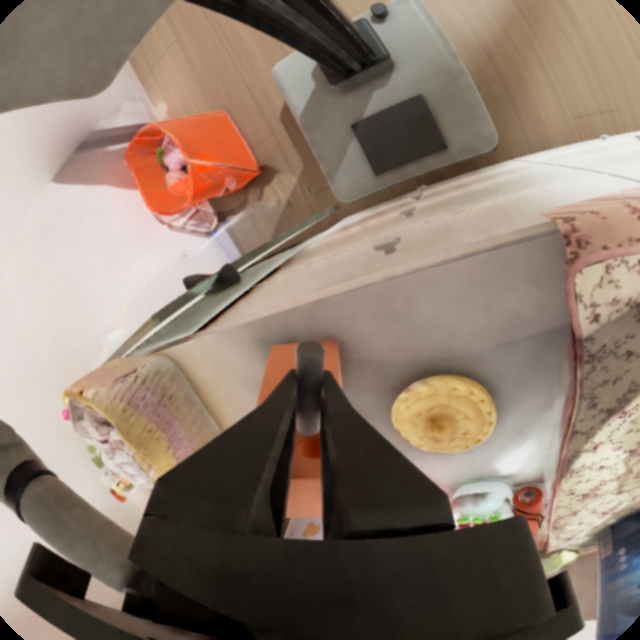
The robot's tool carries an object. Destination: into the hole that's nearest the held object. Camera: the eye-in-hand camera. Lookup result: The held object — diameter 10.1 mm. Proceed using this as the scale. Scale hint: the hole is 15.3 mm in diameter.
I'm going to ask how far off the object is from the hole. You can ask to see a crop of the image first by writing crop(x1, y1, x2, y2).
crop(240, 360, 370, 490)
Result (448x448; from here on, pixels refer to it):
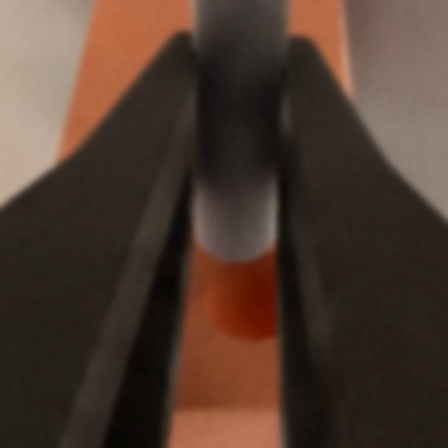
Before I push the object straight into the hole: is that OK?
No. Tilt the object's back end 9° left and 3° away from the camera, pivoting on its leading end. Then push it straight in.
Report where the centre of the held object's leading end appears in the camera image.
(235, 237)
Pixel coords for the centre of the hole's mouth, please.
(259, 294)
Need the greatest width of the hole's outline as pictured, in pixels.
113 px
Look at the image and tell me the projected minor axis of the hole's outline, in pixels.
88 px
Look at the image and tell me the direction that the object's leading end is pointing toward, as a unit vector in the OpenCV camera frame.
[-0.04, 0.86, 0.52]
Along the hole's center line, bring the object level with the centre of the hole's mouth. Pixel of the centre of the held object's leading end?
(249, 297)
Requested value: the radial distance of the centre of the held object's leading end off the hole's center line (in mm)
1.4 mm
